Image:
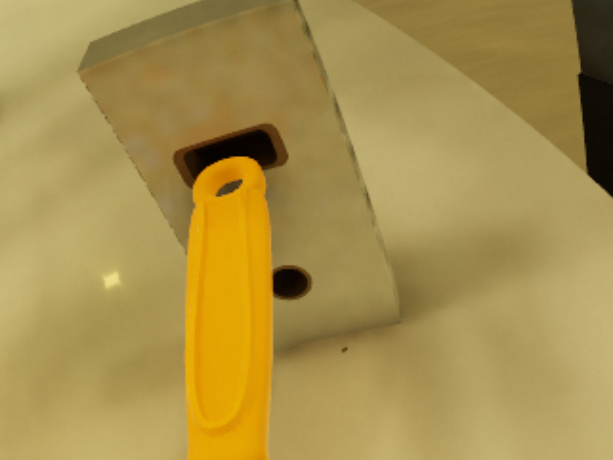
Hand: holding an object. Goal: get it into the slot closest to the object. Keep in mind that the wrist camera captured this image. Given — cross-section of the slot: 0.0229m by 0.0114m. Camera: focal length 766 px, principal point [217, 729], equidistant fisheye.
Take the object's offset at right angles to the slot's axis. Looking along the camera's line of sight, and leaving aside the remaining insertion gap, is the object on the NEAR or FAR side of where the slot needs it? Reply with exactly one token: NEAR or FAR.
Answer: FAR
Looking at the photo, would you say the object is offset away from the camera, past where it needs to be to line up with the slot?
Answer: Yes
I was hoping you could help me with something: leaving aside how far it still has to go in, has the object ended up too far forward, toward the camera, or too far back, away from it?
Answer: back
